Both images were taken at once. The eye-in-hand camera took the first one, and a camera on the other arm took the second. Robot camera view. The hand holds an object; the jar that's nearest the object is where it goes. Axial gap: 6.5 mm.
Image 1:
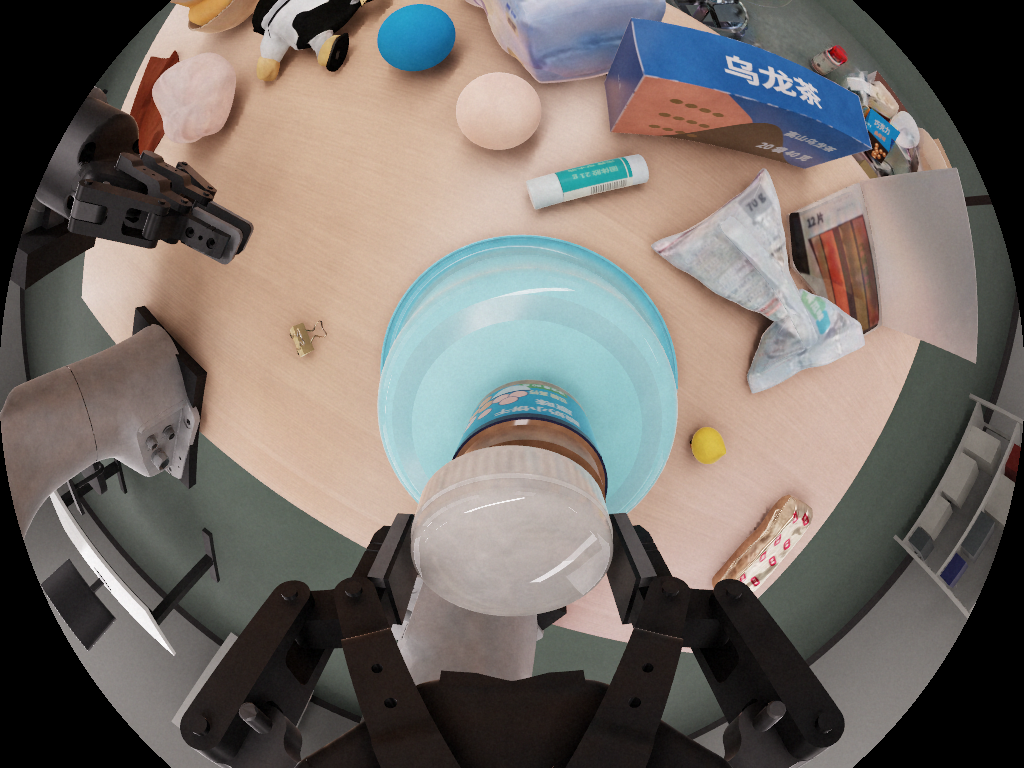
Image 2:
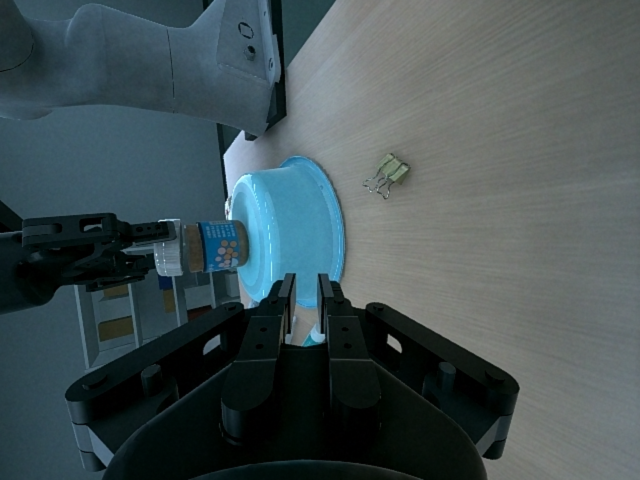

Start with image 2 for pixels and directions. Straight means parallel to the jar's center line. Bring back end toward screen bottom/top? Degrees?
Toward screen bottom, 4°
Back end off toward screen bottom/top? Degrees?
Toward screen top, 4°
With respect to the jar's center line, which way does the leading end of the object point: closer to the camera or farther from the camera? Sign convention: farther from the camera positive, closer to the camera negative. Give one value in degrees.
-6
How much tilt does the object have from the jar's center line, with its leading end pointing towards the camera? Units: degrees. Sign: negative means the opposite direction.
6
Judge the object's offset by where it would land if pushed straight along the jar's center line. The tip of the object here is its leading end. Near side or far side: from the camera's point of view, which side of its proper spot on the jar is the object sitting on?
Near side
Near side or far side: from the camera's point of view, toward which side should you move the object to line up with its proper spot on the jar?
Far side
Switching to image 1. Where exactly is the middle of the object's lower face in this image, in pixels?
[511, 521]
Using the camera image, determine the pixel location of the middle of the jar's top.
[526, 510]
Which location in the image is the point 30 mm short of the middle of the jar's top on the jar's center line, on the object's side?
[524, 565]
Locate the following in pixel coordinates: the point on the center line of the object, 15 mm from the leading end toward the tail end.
[512, 551]
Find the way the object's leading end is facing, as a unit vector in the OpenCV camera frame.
[0.00, -0.40, 0.92]
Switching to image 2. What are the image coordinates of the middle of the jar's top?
[187, 248]
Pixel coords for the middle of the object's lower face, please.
[181, 247]
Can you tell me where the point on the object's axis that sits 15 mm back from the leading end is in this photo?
[167, 247]
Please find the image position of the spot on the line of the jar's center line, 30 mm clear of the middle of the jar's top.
[159, 251]
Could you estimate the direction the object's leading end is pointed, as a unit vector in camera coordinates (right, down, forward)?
[0.89, -0.03, 0.46]
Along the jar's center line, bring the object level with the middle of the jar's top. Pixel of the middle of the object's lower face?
[187, 246]
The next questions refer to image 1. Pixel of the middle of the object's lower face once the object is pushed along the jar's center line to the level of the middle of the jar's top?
[512, 510]
